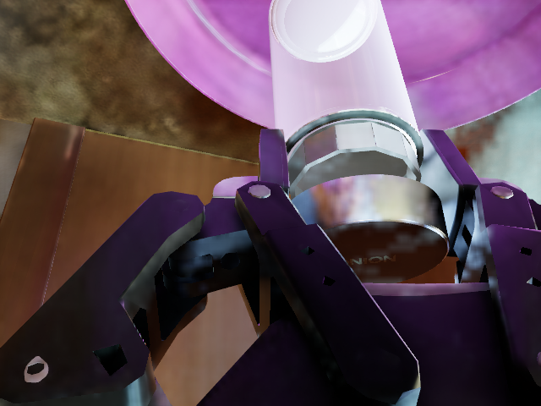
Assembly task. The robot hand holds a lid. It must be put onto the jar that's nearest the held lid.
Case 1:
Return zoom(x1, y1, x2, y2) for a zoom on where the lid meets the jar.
zoom(250, 50, 530, 330)
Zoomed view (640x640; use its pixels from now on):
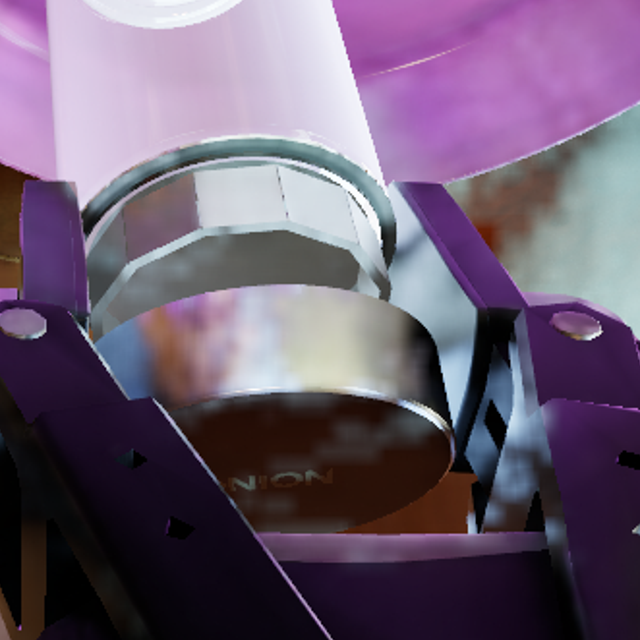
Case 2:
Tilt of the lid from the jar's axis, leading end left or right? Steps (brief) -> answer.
Leading end at (250, 382)
10 mm back along its center line: (259, 458)
If it were straight, that would be at (262, 452)
The difference has a component of 4.0 px left
At about 8.79 px/mm, that's 4.0 / 8.79 = 0.5 mm
Its back end leans asin(0.5 / 10) = 3° that way, so its leading end points right
Final answer: right
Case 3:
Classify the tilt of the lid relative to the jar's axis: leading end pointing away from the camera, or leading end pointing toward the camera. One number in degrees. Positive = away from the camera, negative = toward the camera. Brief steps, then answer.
If it were straight, the lid would be seen about 55° from end-on
It's seen about 62° from end-on
Its back end leans 62 - 55 = 7° away from the camera, so its leading end points toward the camera
Final answer: -7
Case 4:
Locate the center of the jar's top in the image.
(239, 325)
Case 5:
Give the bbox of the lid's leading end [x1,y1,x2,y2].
[69, 284, 437, 459]
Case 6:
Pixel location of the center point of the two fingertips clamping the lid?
(216, 247)
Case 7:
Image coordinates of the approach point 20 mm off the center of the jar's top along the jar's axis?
(263, 461)
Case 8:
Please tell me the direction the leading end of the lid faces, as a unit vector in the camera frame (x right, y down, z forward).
[-0.02, -0.86, 0.50]
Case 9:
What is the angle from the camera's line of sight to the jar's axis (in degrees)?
52
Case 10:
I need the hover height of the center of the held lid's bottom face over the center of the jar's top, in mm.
9.1
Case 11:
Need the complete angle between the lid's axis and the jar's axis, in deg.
8
